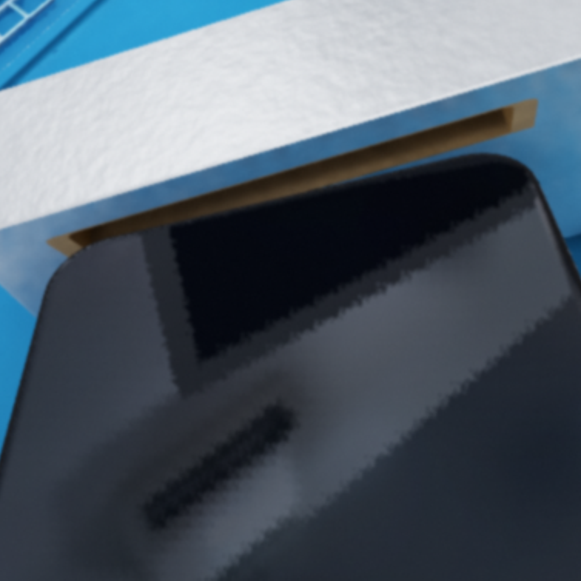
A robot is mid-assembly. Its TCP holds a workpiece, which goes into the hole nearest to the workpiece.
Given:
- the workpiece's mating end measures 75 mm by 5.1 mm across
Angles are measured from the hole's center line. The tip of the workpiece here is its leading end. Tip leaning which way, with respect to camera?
Away from the camera.

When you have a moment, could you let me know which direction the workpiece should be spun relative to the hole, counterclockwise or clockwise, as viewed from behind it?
Counterclockwise

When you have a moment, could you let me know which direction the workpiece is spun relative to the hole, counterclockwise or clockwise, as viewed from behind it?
Clockwise

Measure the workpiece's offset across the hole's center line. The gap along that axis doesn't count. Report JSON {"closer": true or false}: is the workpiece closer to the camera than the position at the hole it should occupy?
{"closer": true}

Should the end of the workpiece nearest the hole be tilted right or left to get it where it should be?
left

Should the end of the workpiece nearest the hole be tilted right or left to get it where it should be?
left

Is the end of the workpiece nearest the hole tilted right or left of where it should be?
right
